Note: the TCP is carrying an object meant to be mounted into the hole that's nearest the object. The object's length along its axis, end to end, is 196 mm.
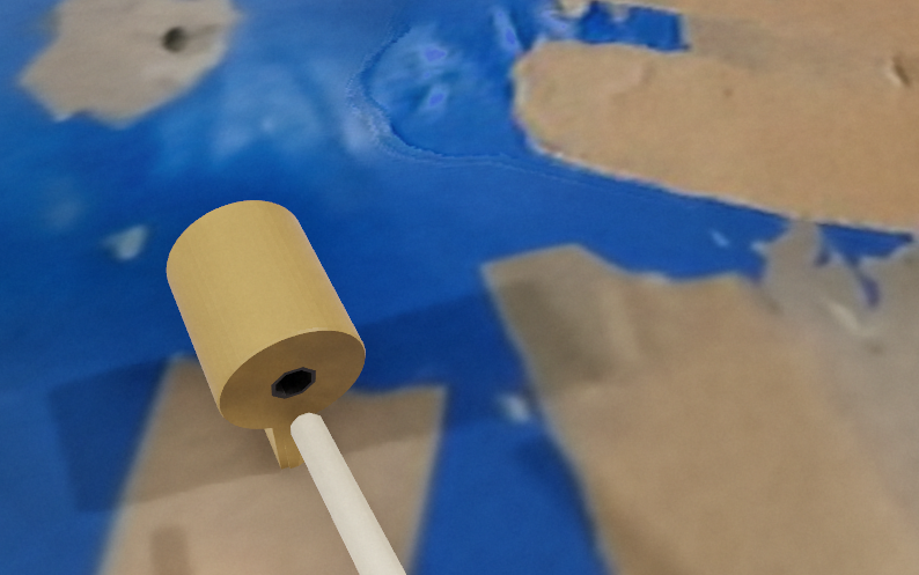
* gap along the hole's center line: 9.6 mm
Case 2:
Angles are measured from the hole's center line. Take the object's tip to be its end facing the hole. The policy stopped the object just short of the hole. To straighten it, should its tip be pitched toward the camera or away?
Its tip should be pitched toward the camera.
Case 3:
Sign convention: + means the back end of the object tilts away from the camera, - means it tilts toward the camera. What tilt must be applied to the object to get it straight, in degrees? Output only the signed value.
+8
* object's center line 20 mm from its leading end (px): x=346, y=503
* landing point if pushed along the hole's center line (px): x=286, y=382
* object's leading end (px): x=303, y=421
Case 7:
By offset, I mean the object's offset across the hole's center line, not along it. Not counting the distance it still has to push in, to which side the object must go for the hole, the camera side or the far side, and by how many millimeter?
To the far side, 1.6 mm.
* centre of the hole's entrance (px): x=293, y=383
